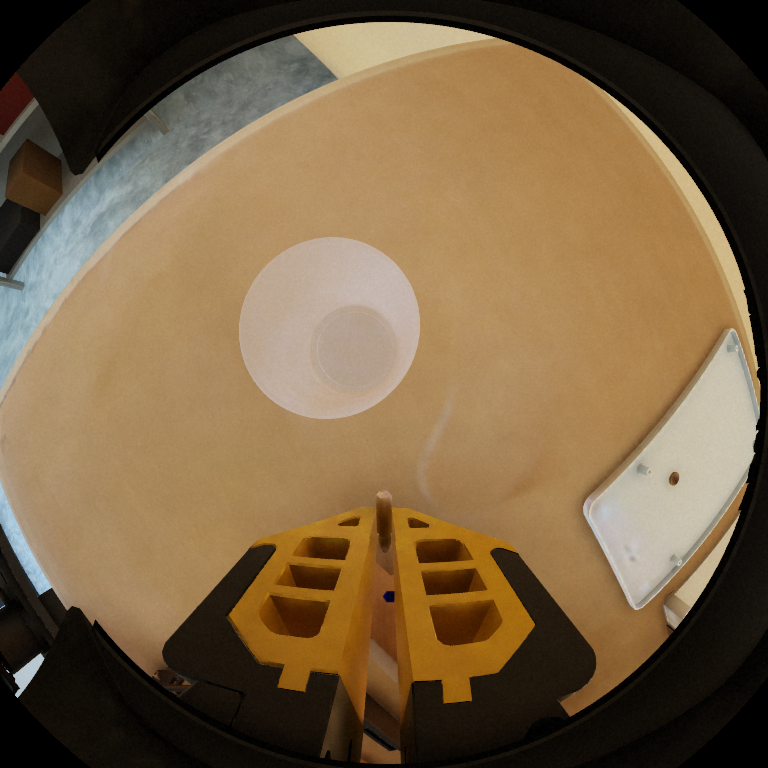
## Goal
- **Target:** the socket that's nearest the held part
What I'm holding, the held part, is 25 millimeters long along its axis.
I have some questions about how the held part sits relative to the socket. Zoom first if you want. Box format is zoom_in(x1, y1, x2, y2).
zoom_in(270, 450, 460, 640)
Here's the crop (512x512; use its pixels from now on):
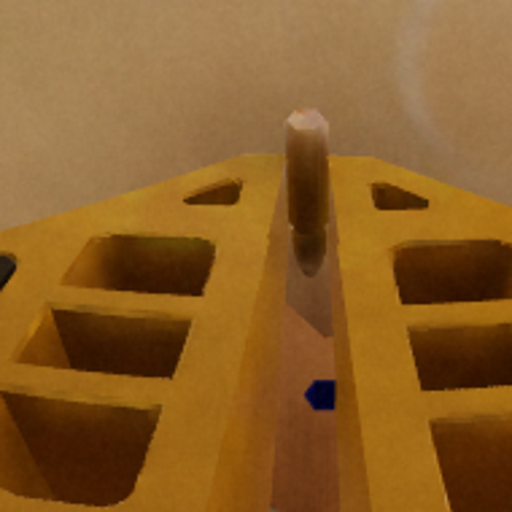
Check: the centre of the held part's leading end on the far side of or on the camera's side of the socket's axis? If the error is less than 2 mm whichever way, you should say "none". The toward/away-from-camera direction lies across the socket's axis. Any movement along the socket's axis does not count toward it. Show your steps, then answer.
Leading end at (310, 272), socket at (325, 395)
Gap along the axis ≈ 24.0 mm
Pushed straight in, it lands at (310, 377)
Its miss has a component of 17.7 px away from the camera
Scale that way ≈ 5.96 px/mm
Offset = 17.7 / 5.96 = 3.0 mm
Answer: Far side
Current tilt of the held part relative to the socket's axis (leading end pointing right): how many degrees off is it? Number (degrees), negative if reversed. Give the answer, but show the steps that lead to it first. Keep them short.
Leading end at (310, 272)
20 mm back along its center line: (306, 155)
If it were straight, that would be at (311, 153)
The difference has a component of 4.2 px left
At about 9.7 px/mm, that's 4.2 / 9.7 = 0.4 mm
Its back end leans asin(0.4 / 20) = 1° that way, so its leading end points right
Answer: 1
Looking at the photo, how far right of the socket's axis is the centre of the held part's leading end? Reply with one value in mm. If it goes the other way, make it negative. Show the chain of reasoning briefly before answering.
Leading end at (310, 272), socket at (325, 395)
Gap along the axis ≈ 24.0 mm
Pushed straight in, it lands at (310, 377)
Its miss has a component of 15.7 px left
Scale that way ≈ 7.48 px/mm
Offset = 15.7 / 7.48 = 2.1 mm
Answer: -2.1
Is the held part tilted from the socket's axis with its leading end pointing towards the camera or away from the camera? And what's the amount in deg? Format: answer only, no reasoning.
1 degree away
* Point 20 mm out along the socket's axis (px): (327, 311)
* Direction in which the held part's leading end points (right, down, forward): [0.02, 0.92, 0.40]
